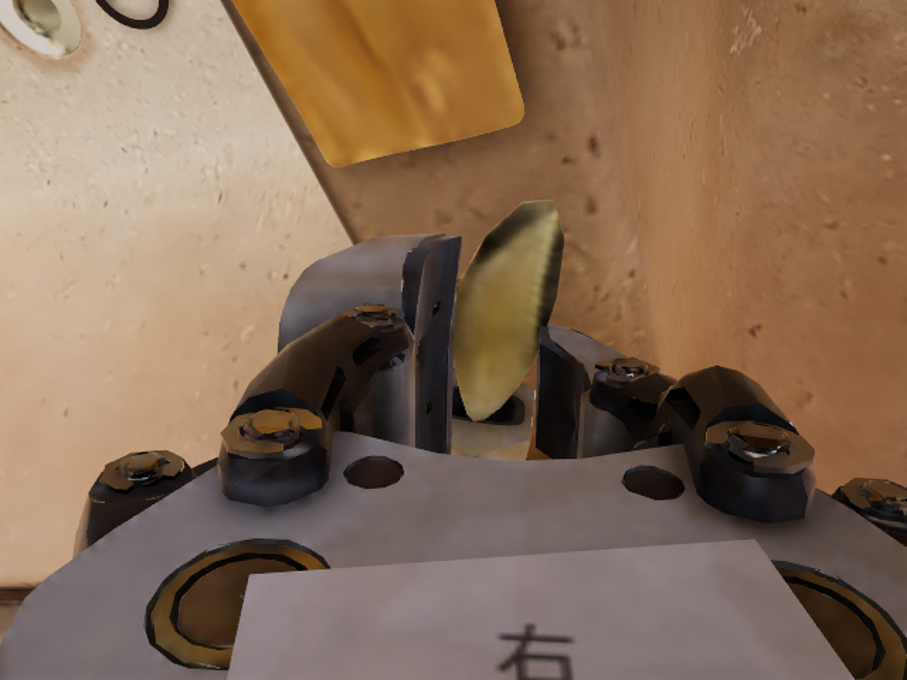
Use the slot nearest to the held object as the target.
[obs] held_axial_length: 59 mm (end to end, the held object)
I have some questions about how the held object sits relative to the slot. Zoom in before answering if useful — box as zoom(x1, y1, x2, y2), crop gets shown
zoom(360, 200, 670, 510)
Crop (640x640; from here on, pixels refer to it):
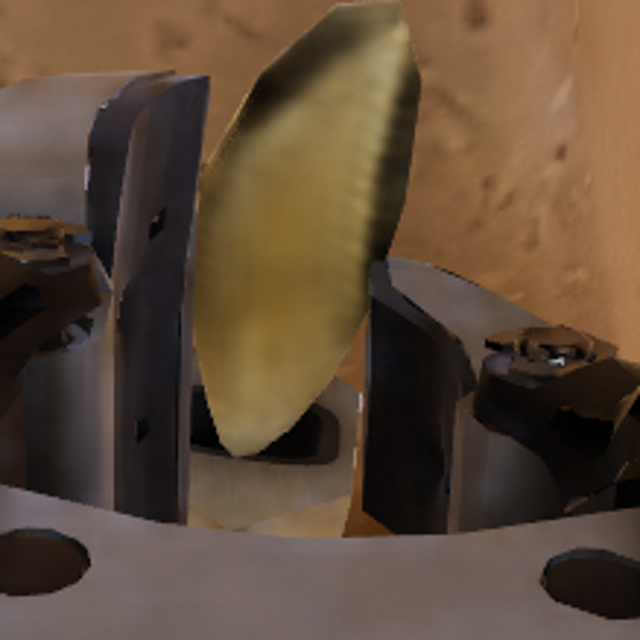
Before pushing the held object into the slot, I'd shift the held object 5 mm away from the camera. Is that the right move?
No. Tilt the held object's rear end 5° left and 5° toward the camera, pivoting on its leading end. Then make that move, and guide it straight in.
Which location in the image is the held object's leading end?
[238, 453]
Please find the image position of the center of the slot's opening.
[246, 423]
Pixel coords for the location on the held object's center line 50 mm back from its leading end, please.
[343, 87]
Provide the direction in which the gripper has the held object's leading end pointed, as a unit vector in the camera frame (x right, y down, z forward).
[-0.16, 0.71, 0.69]
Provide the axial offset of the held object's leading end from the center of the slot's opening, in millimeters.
2 mm
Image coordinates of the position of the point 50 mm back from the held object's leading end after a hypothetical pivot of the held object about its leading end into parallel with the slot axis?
[289, 111]
